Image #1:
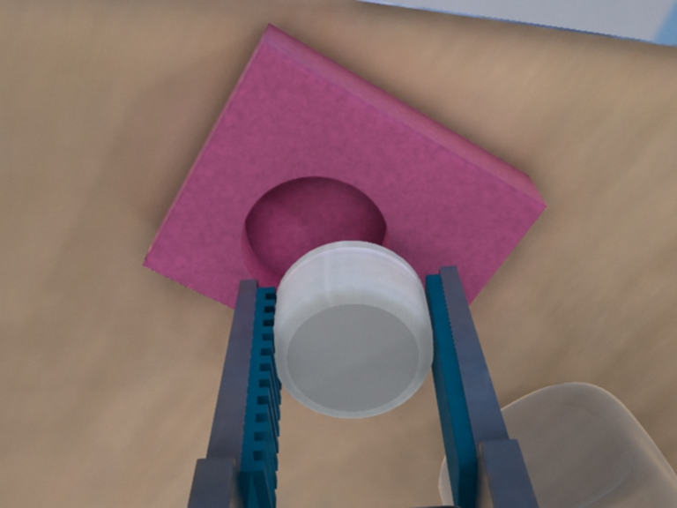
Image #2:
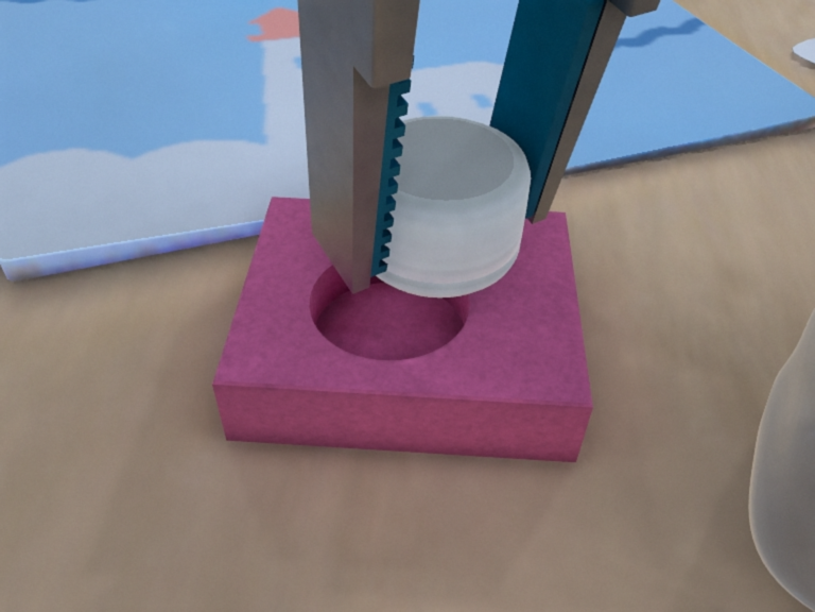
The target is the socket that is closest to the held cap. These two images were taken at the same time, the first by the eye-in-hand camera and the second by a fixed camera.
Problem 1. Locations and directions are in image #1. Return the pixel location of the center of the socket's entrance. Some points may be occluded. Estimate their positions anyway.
(315, 245)
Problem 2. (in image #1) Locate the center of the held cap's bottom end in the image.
(350, 301)
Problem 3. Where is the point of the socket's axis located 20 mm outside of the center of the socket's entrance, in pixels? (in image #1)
(313, 288)
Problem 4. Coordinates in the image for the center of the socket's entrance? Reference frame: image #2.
(389, 300)
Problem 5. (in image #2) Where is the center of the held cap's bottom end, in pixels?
(436, 247)
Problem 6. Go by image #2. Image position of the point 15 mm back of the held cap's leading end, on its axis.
(440, 187)
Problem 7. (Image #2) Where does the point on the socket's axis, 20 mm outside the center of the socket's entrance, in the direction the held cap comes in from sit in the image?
(390, 228)
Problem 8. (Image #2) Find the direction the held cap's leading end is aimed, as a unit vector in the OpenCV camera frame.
[-0.02, 0.70, 0.71]
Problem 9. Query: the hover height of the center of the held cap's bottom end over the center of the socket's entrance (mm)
16.3 mm
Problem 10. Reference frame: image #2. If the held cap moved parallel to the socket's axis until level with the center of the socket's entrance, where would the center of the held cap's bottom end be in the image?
(433, 304)
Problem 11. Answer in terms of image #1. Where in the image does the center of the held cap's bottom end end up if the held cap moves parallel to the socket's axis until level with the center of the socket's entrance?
(348, 265)
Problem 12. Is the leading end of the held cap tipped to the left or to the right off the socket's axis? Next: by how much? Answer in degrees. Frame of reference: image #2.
left, 0.2 degrees
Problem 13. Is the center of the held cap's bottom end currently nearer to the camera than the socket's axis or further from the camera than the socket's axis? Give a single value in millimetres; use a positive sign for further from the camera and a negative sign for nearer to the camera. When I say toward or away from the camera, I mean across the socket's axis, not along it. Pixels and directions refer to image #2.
-1.1
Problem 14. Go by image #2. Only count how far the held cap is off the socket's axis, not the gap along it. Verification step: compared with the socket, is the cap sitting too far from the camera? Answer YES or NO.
NO
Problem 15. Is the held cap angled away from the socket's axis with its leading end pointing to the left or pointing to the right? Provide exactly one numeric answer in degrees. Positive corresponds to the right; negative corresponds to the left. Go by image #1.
+0.1
